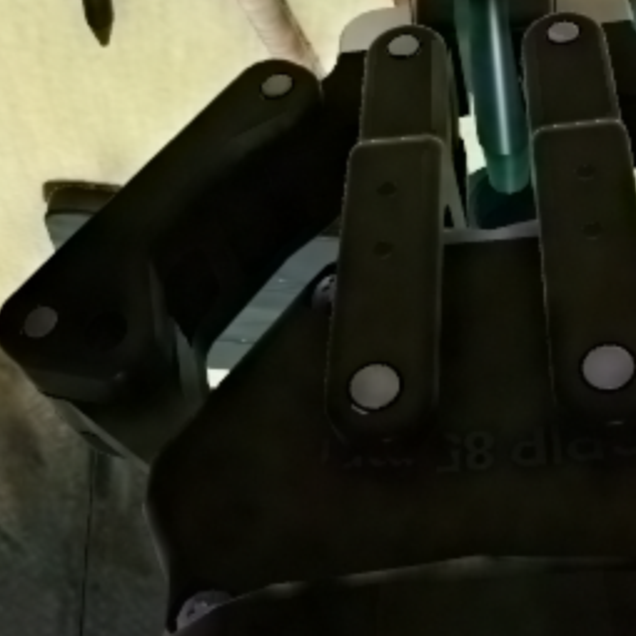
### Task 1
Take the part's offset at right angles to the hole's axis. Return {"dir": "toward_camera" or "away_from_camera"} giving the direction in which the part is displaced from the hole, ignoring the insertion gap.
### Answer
{"dir": "away_from_camera"}

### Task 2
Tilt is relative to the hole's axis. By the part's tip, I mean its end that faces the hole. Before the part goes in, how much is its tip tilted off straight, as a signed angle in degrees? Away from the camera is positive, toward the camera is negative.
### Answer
-17°
